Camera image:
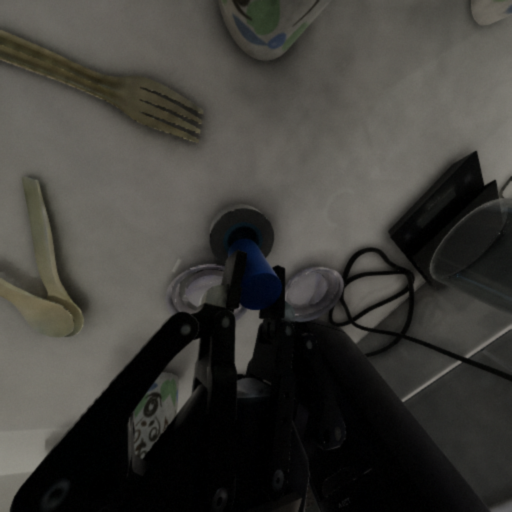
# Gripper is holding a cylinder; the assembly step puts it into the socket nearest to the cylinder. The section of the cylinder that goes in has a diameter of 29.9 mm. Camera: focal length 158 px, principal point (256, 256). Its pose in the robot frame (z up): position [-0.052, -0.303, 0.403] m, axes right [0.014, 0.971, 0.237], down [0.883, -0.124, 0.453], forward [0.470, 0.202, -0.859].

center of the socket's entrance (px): (243, 241)
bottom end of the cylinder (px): (243, 253)
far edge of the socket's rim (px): (248, 254)
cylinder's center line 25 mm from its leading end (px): (249, 265)
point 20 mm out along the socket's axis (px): (247, 250)
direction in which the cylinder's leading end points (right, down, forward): [-0.25, -0.43, 0.87]
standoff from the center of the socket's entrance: 4 mm
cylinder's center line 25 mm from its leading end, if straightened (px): (248, 266)
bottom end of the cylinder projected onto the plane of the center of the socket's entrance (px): (242, 251)

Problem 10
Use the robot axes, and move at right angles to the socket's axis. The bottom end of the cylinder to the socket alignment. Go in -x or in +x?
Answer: -x

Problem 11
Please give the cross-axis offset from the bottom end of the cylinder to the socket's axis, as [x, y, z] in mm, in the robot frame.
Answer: [-9.8, 1.1, 0.0]

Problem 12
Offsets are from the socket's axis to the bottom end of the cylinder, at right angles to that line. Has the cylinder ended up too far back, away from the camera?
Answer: Yes

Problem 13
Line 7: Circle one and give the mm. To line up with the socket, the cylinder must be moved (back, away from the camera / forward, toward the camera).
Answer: Forward, toward the camera, 9 mm

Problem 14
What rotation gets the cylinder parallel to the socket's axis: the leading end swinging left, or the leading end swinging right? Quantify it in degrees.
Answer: 1 degree right

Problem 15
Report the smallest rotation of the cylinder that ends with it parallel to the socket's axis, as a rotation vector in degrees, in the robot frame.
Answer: [1, 1, 0]

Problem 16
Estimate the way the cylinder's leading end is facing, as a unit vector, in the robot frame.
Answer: [0.02, -0.01, -1.00]

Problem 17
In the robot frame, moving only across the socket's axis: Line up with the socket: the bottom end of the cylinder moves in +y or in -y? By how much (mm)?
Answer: 1 mm +y
